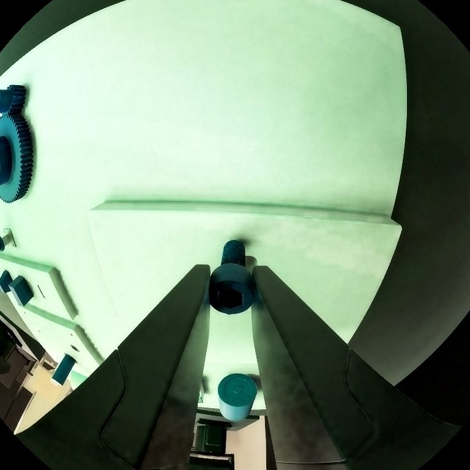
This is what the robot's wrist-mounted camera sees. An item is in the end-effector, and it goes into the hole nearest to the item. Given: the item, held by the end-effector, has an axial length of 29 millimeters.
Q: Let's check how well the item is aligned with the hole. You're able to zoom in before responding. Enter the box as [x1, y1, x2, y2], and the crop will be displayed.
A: [190, 200, 310, 320]
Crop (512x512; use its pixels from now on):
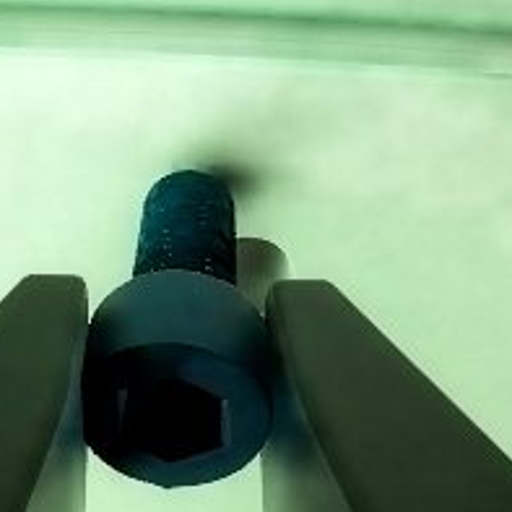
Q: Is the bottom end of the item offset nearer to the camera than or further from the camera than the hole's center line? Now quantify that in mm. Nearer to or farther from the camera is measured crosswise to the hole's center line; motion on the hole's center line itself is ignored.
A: 9.6 mm nearer
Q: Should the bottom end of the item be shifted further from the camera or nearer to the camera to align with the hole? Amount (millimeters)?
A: 9.6 mm further
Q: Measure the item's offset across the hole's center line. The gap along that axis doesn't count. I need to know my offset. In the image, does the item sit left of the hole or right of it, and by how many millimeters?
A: Left of it, 5.5 mm
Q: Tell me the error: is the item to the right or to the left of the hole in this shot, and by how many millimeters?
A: To the left, 5.5 millimeters
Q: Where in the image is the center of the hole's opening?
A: (247, 277)
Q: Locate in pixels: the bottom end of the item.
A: (189, 207)
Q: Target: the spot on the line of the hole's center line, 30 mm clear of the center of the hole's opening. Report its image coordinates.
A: (257, 507)
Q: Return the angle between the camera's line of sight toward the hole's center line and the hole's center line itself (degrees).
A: 34
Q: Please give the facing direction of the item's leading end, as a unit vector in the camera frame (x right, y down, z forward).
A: [0.04, -0.43, 0.90]
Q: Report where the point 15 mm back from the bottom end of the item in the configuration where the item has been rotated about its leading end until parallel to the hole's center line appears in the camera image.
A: (183, 303)
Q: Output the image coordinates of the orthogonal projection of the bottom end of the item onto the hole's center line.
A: (248, 295)
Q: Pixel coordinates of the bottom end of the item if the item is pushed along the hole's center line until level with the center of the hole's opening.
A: (190, 191)
